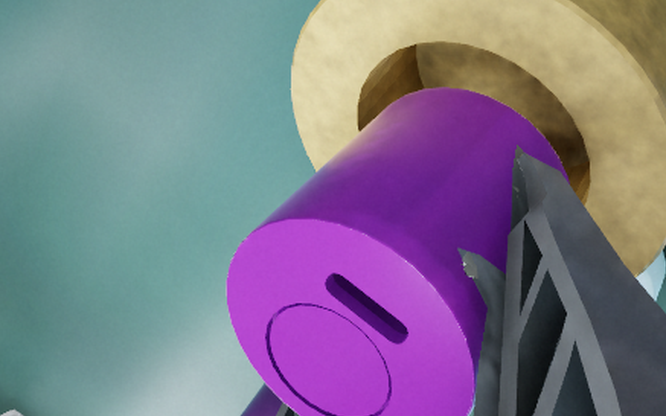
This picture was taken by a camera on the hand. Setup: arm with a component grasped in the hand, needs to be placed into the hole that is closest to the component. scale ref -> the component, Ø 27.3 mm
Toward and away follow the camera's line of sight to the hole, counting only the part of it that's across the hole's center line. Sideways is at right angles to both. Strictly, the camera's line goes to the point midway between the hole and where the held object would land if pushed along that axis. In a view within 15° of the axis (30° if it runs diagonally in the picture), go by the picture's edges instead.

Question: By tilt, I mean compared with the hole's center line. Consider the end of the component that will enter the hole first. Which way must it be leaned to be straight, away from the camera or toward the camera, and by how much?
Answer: Toward the camera, 8°

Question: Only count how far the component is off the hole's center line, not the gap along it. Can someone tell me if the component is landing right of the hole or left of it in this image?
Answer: It's landing right of it.
